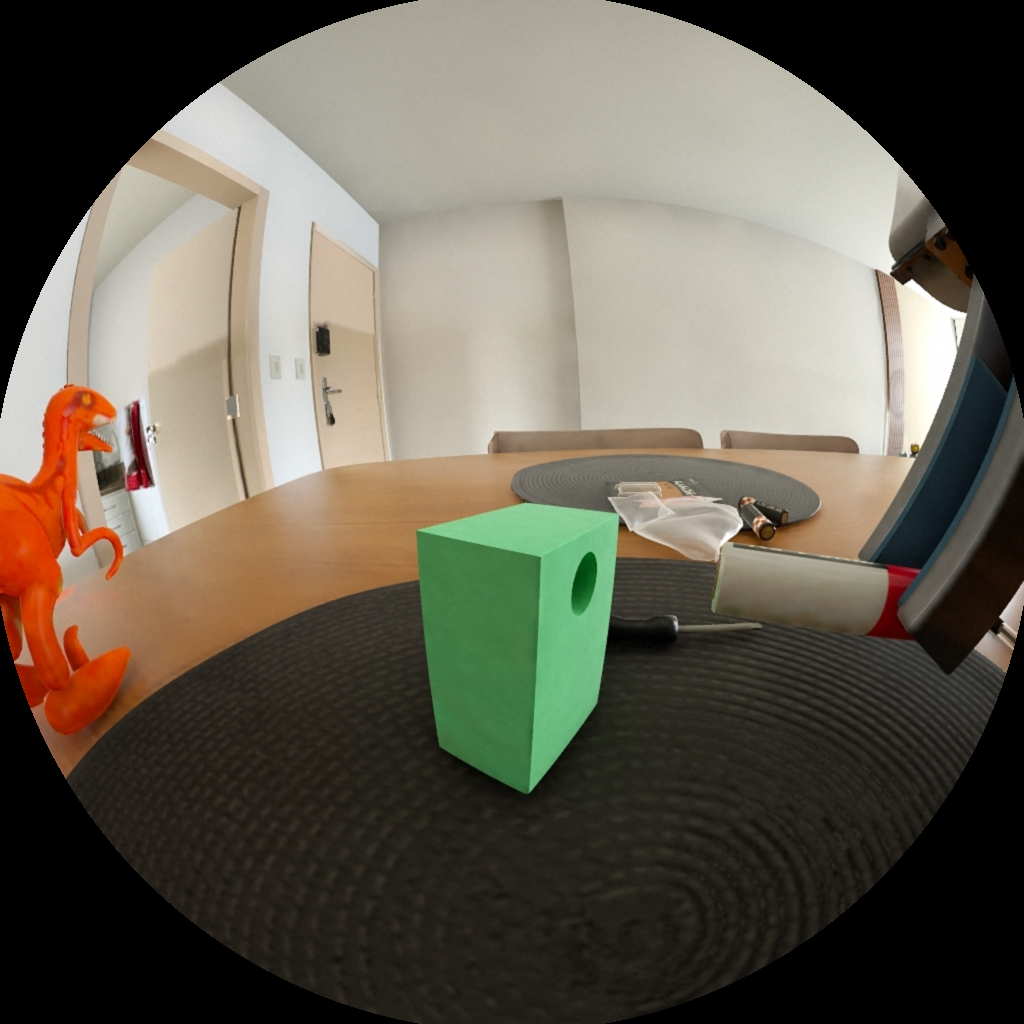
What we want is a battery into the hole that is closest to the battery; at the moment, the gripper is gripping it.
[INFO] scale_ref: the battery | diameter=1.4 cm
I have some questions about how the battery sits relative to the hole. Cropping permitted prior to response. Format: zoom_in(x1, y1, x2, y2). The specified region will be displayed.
zoom_in(430, 300, 920, 790)
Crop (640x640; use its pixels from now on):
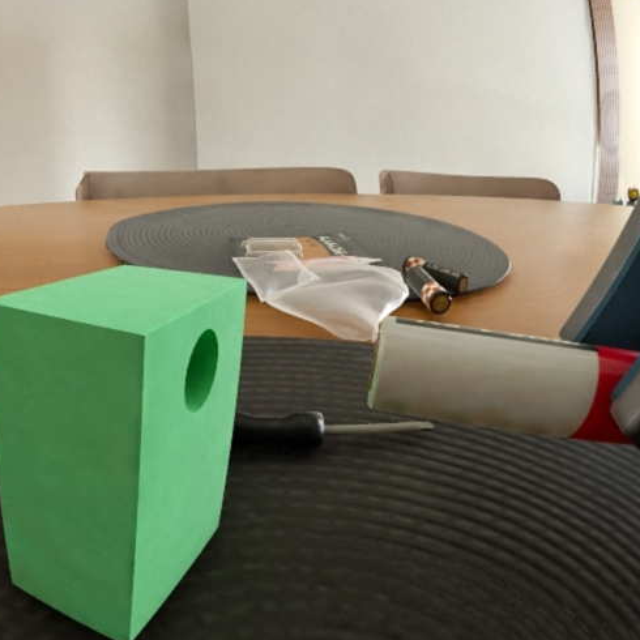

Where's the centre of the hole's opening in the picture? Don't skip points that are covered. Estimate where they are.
(202, 371)

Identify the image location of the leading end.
(373, 361)

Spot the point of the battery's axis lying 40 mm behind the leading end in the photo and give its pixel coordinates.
(601, 394)

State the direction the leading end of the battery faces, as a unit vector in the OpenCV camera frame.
[-0.83, -0.12, 0.54]

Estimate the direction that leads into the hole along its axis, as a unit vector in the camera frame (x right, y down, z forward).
[-0.83, -0.11, 0.55]

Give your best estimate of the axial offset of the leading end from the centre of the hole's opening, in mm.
28 mm

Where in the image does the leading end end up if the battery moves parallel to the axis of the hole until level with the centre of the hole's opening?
(204, 333)

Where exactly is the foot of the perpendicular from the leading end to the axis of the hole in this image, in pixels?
(365, 402)

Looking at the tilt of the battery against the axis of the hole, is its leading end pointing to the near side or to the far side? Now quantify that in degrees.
0 degrees

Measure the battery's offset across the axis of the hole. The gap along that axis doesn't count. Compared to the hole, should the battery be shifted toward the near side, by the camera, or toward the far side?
Toward the far side, 3 mm.

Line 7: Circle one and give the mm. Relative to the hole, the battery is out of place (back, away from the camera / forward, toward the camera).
Forward, toward the camera, 3 mm
